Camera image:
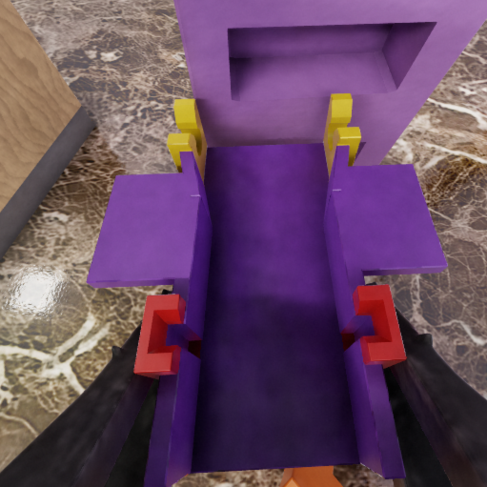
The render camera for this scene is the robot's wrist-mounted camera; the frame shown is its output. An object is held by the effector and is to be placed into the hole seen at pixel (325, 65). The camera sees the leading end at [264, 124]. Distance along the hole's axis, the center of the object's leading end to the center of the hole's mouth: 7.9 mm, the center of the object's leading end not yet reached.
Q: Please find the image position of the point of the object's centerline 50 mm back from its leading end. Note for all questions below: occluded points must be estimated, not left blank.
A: [268, 261]

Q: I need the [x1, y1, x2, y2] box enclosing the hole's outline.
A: [227, 21, 437, 102]

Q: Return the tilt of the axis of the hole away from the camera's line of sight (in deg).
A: 49.7 deg

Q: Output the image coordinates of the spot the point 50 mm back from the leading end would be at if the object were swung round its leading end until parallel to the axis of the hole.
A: [283, 267]

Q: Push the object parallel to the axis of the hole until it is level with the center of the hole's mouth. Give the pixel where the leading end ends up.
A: [262, 107]

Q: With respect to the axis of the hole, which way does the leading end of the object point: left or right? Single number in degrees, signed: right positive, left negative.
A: 3.5

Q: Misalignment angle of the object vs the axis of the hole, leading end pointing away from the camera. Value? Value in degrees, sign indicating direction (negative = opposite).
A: 8.8

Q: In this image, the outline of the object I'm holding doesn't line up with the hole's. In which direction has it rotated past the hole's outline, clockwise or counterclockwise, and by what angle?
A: Counterclockwise, 4.0°.

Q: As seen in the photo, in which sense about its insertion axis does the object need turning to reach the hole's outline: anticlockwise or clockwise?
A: clockwise

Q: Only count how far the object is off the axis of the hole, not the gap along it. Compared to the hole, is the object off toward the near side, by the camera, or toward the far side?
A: Toward the far side, 15.6 mm.

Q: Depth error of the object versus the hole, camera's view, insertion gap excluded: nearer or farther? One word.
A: farther
